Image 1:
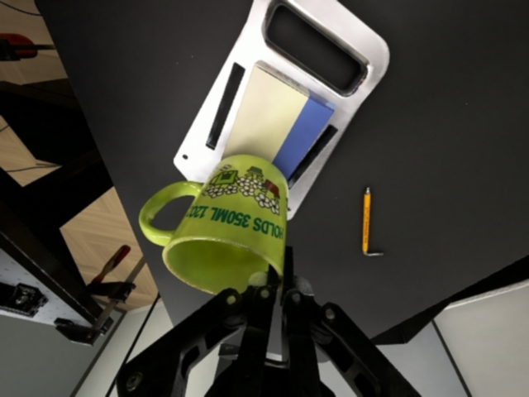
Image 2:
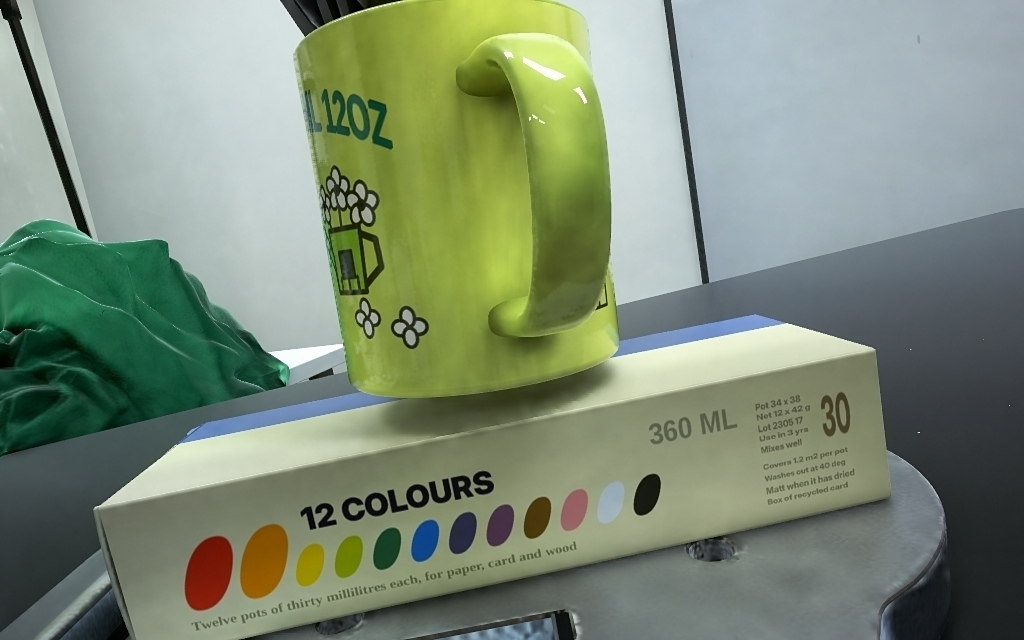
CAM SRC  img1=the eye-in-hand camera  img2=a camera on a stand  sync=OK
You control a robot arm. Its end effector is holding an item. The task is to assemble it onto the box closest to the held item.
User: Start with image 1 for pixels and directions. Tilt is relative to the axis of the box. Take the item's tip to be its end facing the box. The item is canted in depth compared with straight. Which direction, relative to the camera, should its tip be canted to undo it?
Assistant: Away from the camera
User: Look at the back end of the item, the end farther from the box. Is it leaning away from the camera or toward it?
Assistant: Away
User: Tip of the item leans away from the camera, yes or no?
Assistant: No
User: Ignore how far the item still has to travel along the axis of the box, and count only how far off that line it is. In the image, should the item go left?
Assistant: Yes
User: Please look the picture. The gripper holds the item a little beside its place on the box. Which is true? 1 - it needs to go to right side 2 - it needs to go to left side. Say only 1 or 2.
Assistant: 2
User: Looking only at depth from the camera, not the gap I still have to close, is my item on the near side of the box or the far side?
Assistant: It's on the far side.
